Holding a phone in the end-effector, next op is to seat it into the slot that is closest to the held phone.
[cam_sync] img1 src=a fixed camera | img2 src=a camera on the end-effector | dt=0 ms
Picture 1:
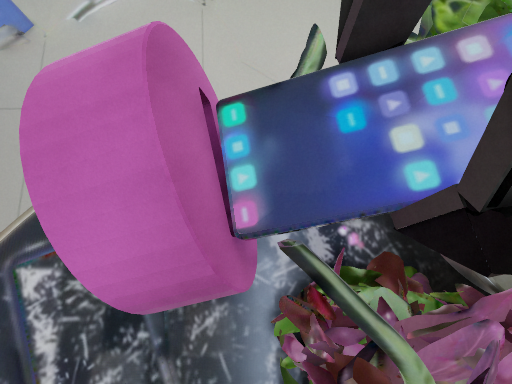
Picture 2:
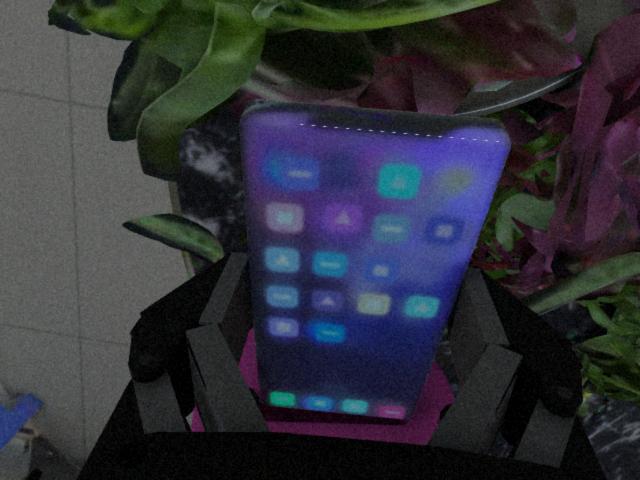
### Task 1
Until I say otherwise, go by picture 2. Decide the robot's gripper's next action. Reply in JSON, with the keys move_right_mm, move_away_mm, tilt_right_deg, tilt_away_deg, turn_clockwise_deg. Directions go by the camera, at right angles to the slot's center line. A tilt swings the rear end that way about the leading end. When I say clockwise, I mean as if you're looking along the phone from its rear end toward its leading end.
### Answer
{"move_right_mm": -4.8, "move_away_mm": 0.0, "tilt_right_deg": -4, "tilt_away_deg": 2, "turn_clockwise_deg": -2}
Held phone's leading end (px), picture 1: (226, 168)
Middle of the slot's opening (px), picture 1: (219, 160)
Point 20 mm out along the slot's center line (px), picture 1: (260, 148)
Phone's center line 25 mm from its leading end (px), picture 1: (280, 155)
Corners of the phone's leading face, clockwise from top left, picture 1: (213, 101), (221, 112), (240, 240), (233, 238)
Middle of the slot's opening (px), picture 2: (325, 406)
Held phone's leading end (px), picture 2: (335, 403)
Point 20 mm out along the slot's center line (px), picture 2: (324, 380)
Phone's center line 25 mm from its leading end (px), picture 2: (340, 371)
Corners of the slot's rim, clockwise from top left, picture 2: (247, 388), (405, 392), (408, 425), (241, 420)
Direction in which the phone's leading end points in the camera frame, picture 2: [-0.05, 0.74, 0.67]
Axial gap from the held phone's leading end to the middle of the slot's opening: 2.6 mm
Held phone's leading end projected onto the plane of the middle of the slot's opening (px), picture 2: (335, 406)
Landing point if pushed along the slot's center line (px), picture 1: (221, 170)

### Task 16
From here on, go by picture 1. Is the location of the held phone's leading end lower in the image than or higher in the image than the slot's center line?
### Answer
Lower

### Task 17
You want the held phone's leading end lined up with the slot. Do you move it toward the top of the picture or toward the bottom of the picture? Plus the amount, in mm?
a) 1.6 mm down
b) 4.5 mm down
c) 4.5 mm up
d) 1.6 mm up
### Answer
c

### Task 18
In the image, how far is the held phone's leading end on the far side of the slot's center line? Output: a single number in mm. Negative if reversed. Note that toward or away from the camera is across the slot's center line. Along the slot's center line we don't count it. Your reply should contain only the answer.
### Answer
-1.6

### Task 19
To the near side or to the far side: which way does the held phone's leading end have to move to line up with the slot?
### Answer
Far side
